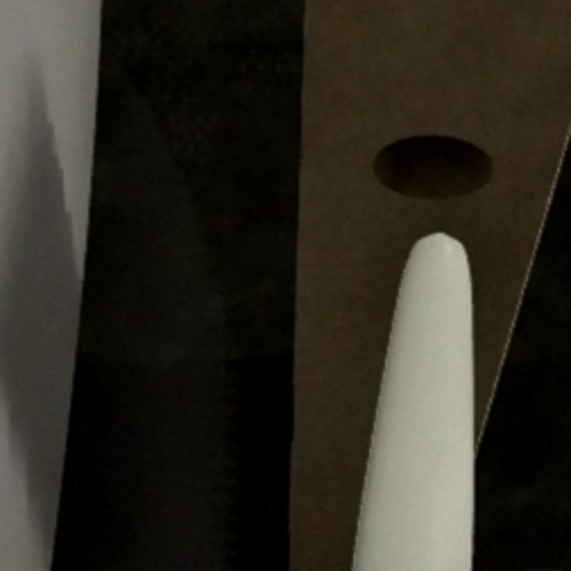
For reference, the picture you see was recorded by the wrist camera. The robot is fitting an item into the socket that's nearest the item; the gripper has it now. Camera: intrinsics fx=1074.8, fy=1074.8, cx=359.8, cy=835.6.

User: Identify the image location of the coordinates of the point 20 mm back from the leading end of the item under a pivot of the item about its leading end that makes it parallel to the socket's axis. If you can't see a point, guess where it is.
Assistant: (427, 384)
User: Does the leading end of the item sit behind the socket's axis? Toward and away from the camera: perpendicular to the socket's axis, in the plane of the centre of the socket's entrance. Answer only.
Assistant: No
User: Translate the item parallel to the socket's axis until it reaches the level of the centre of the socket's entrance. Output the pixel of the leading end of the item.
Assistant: (446, 156)
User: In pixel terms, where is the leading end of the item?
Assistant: (439, 236)
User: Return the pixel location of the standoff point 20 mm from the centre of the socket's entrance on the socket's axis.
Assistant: (420, 307)
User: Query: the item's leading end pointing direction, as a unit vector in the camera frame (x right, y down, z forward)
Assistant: [0.09, -0.98, 0.20]
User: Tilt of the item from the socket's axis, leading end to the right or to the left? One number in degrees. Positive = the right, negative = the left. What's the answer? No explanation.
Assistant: 0
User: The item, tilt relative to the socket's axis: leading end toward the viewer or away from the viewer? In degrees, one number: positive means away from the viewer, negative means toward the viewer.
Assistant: -5
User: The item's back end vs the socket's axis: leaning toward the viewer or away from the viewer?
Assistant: Away
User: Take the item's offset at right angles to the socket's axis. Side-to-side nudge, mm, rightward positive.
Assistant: -1.5 mm
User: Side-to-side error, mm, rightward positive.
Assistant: 1.5 mm
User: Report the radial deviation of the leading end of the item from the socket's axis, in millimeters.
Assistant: 2.2
